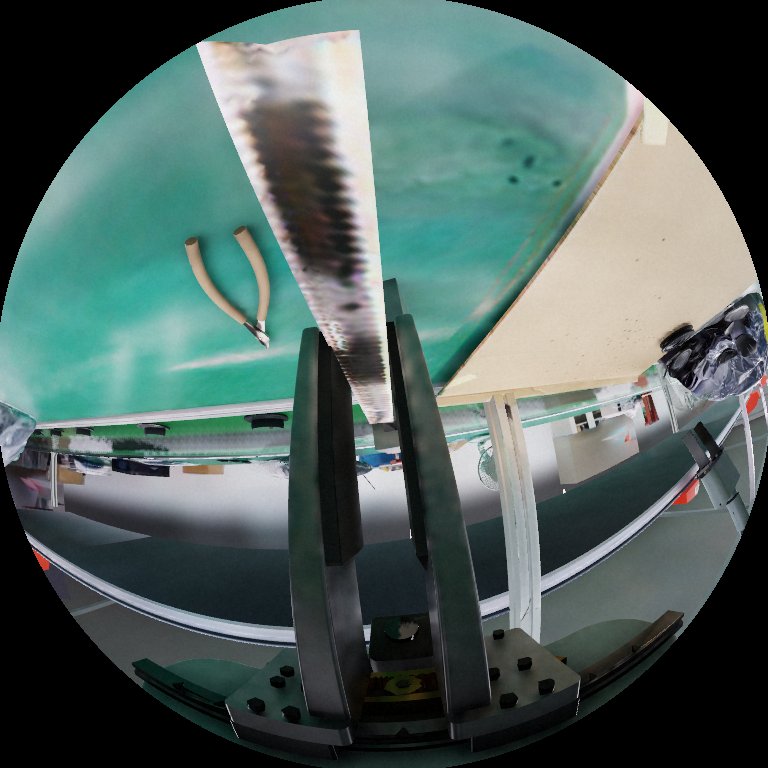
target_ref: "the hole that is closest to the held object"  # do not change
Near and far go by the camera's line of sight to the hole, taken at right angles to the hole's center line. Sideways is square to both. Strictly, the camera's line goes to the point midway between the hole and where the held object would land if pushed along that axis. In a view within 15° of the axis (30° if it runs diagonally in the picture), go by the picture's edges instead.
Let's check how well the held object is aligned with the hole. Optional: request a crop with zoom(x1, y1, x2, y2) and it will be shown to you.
zoom(330, 350, 440, 460)
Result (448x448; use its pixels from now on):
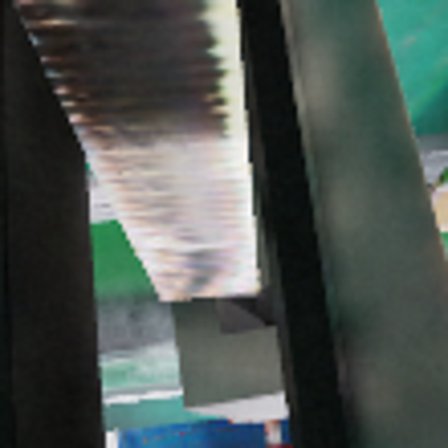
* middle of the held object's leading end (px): [209, 279]
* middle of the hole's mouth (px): [269, 305]
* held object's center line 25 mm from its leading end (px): [194, 221]
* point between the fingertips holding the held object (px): [139, 23]
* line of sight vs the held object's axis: 14°
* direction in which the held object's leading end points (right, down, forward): [0.05, 0.36, 0.93]
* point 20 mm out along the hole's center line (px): [228, 280]

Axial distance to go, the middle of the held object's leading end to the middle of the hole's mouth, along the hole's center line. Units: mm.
Unclear when looking along the axis: about 1 to 16 mm. A side view would settle it.
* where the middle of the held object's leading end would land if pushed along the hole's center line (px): [215, 283]
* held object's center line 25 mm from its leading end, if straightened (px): [144, 241]

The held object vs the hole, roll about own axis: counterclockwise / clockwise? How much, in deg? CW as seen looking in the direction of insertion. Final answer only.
1° clockwise

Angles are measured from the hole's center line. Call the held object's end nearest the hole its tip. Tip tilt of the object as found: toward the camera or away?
As found, the tip is tilted 8° away from the camera.

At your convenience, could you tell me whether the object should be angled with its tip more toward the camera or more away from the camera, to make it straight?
Toward

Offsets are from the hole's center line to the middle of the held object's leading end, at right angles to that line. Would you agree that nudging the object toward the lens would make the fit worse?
No

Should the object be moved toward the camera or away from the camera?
toward the camera
